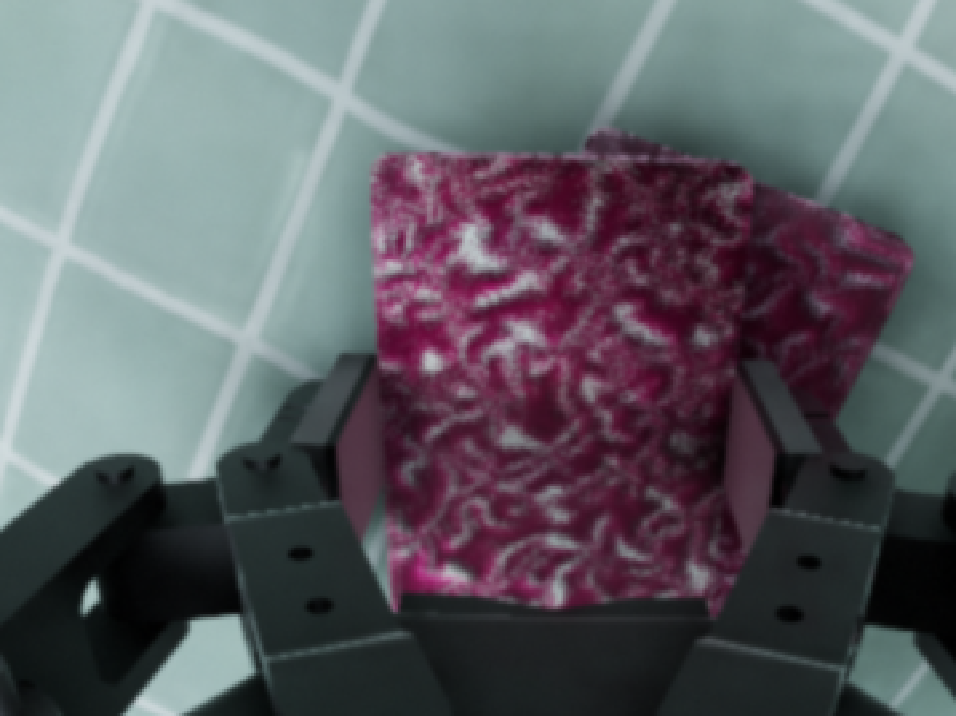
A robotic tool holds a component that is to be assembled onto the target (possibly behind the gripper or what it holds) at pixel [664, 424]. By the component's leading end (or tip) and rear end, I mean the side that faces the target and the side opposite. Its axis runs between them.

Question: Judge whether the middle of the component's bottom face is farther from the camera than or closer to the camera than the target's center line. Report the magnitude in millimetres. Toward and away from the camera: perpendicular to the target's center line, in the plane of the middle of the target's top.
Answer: 6.7 mm closer

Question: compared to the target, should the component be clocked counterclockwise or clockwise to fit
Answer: clockwise

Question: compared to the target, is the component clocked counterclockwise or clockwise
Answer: counterclockwise

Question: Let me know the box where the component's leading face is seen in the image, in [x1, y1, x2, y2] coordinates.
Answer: [372, 151, 737, 627]

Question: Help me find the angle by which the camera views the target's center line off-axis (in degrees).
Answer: 27

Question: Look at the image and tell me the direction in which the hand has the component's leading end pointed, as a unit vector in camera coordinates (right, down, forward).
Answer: [0.01, -0.27, 0.96]

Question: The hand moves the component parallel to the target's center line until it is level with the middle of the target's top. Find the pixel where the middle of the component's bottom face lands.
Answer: (553, 409)
